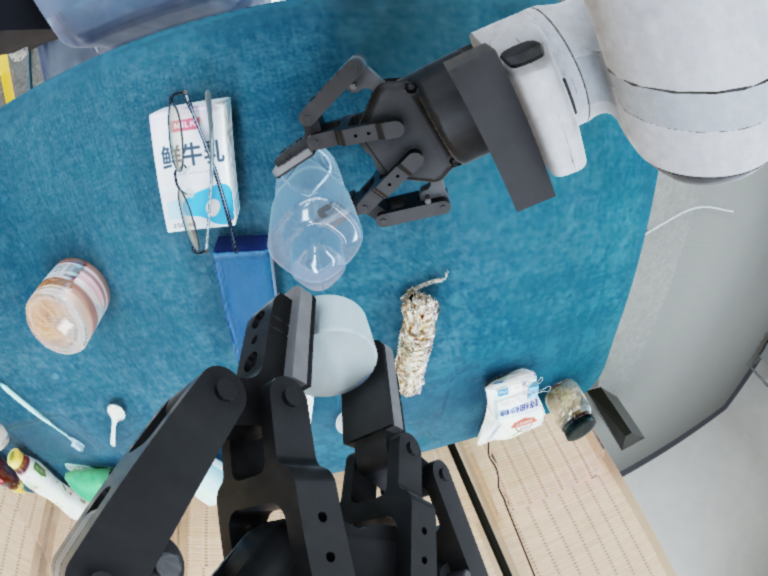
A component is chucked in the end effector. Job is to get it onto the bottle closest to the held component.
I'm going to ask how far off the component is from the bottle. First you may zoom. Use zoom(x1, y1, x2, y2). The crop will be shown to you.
zoom(170, 160, 440, 430)
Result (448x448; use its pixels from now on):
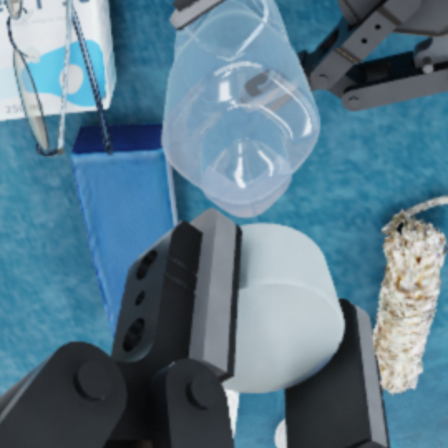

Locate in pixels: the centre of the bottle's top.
(246, 179)

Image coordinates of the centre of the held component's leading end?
(255, 285)

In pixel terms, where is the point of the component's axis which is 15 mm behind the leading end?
(263, 331)

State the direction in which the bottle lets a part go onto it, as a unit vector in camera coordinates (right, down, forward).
[-0.22, -0.56, 0.80]

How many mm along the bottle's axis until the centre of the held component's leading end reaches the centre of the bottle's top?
58.0 mm

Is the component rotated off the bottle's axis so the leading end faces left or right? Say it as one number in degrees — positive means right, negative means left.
-1

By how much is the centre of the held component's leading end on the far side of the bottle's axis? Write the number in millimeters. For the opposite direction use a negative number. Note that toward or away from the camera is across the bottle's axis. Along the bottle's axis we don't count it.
-7.5

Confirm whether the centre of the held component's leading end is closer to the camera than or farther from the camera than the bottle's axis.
Closer

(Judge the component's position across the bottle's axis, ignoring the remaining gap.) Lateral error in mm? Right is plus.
-2.0 mm

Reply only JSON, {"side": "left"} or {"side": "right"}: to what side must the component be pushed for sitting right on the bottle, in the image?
{"side": "right"}
